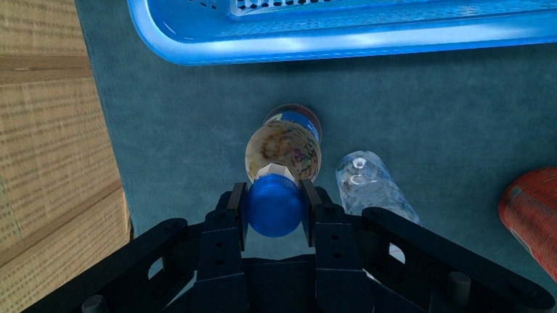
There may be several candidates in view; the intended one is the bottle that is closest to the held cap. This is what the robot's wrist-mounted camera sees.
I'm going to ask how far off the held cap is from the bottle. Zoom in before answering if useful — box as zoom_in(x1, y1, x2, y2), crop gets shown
zoom_in(220, 150, 320, 250)
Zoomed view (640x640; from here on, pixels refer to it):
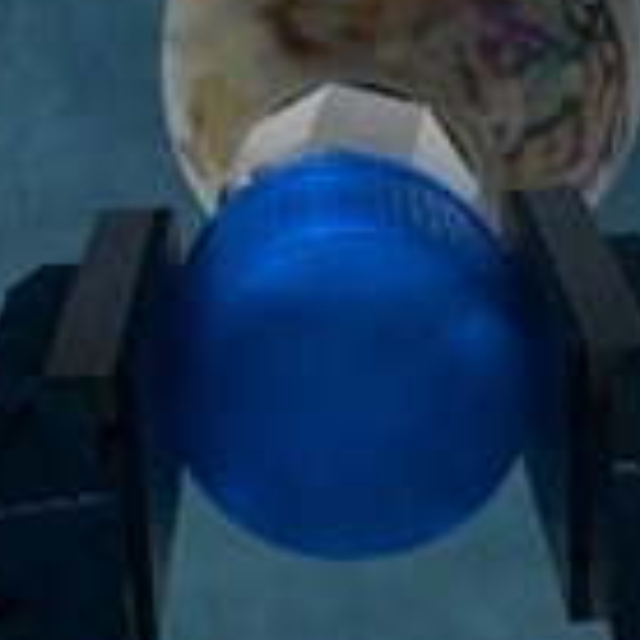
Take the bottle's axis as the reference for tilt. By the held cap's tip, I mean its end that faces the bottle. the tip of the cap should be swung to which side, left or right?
right
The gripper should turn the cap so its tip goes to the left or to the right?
So the tip goes to the right.
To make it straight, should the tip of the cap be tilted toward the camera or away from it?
The tip should be tilted 8° toward the camera.
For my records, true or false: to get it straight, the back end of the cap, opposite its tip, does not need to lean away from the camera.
False
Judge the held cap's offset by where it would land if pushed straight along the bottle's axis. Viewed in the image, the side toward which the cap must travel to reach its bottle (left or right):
Left
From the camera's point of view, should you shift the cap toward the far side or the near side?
The near side
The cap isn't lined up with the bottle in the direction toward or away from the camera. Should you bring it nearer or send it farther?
Nearer
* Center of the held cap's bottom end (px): [345, 314]
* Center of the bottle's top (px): [331, 264]
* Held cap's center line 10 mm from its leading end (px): [349, 361]
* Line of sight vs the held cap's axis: 23 deg
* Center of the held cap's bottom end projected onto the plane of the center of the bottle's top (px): [354, 283]
